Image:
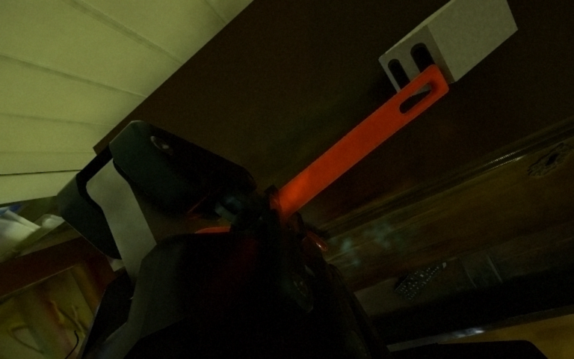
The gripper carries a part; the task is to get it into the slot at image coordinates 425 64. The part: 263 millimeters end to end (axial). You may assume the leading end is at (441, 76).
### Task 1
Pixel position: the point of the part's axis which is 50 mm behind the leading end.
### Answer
(379, 127)

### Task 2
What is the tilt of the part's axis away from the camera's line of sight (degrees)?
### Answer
54°

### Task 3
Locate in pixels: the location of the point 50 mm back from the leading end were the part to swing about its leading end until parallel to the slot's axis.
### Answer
(383, 125)

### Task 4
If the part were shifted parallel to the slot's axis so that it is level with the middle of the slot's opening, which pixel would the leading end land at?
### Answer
(445, 73)

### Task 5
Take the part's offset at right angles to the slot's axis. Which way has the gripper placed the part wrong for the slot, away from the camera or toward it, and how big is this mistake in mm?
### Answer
Toward the camera, 6.2 mm.

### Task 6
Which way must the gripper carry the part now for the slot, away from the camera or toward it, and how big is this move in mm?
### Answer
Away from the camera, 6.2 mm.

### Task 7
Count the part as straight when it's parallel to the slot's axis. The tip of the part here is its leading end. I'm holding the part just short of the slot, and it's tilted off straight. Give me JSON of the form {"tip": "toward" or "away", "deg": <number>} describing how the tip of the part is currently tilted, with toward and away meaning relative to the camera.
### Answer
{"tip": "toward", "deg": 7}
